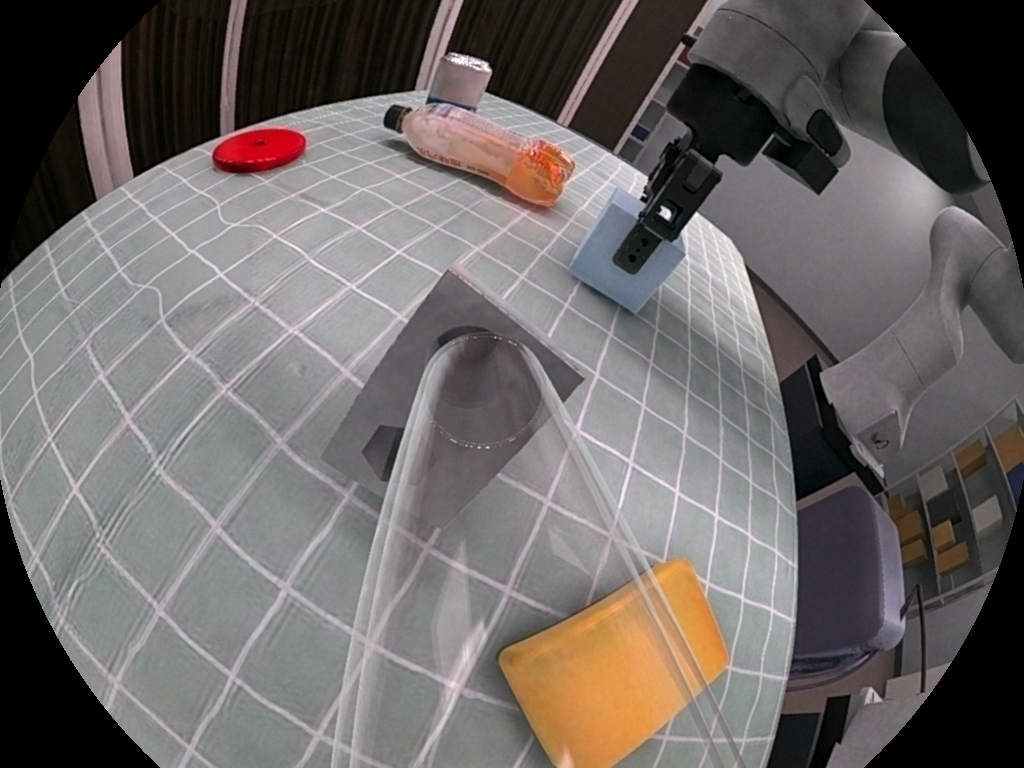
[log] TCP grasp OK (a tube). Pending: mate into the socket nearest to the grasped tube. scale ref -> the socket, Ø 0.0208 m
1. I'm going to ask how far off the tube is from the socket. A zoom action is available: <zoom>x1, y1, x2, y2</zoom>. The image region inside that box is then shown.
<zoom>260, 210, 670, 620</zoom>
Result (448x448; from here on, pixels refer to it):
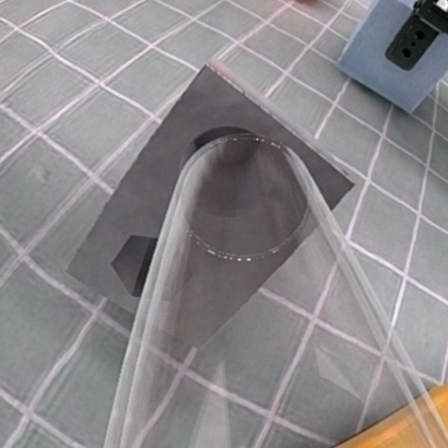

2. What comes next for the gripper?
Shift the tube 3 mm left and 6 mm farther from the camera. Then guide it straight in.

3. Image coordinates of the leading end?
(244, 200)

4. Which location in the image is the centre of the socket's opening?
(227, 173)

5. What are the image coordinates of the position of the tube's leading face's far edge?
(248, 259)

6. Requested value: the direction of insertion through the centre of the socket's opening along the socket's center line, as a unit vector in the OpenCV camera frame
[-0.12, -0.36, 0.92]

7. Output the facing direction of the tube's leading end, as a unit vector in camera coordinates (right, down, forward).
[-0.11, -0.37, 0.92]

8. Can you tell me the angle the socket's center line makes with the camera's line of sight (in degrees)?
18.9°

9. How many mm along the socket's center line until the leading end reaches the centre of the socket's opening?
28 mm

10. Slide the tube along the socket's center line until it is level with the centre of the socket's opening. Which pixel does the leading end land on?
(238, 148)
